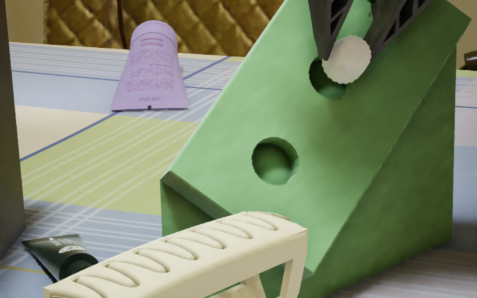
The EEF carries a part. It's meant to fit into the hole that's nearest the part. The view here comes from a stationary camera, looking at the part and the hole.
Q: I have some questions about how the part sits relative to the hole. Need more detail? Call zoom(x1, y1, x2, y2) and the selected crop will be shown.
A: zoom(280, 20, 380, 120)
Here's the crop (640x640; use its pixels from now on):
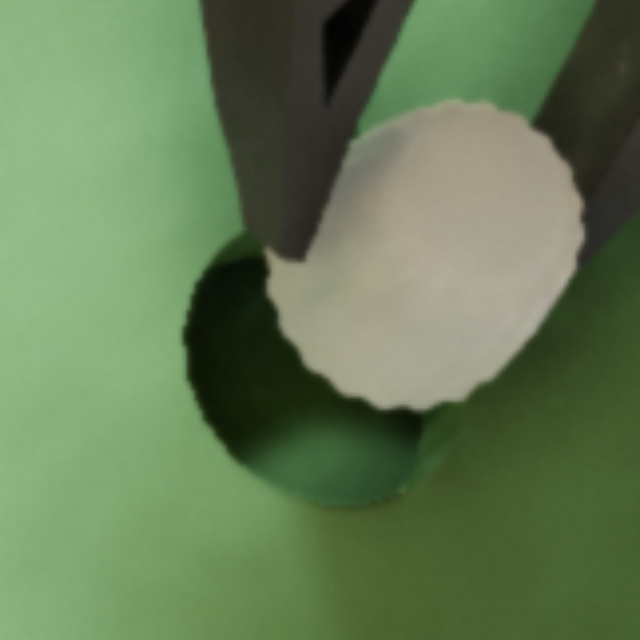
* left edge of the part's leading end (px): (263, 265)
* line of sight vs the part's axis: 27°
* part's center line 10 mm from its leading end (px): (459, 224)
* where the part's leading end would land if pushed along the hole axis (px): (337, 329)
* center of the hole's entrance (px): (329, 357)
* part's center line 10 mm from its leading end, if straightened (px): (459, 221)
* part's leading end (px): (395, 277)
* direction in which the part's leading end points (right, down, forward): [-0.28, 0.23, 0.93]

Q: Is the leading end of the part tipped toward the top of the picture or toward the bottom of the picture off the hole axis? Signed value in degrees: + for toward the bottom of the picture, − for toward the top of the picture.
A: -1
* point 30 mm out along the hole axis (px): (522, 189)

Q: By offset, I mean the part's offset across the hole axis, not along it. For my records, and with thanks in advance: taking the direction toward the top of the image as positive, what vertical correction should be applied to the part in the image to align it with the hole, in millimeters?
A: -1.7 mm

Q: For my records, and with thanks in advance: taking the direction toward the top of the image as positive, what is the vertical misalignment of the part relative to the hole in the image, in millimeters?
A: +1.7 mm
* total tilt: 1°
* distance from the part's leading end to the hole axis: 1.8 mm
